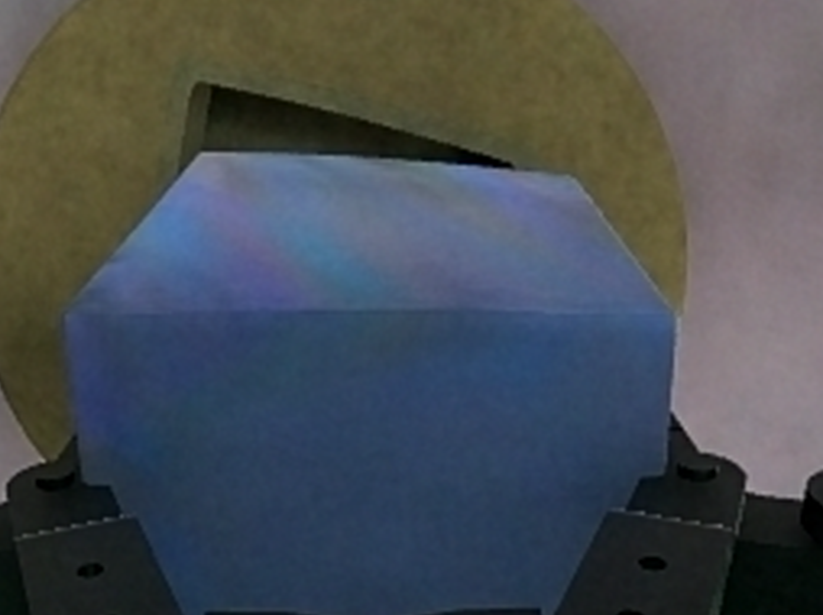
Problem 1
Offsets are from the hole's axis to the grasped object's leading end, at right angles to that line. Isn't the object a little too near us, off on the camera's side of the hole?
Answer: No
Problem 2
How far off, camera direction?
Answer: 2.0 mm too far from the camera.
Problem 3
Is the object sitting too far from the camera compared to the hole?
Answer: Yes
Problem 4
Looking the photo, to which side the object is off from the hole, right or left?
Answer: Right
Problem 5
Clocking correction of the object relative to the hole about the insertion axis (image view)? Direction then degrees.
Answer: CW 11 deg
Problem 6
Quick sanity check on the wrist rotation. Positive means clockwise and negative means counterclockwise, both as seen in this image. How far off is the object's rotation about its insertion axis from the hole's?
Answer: -11°
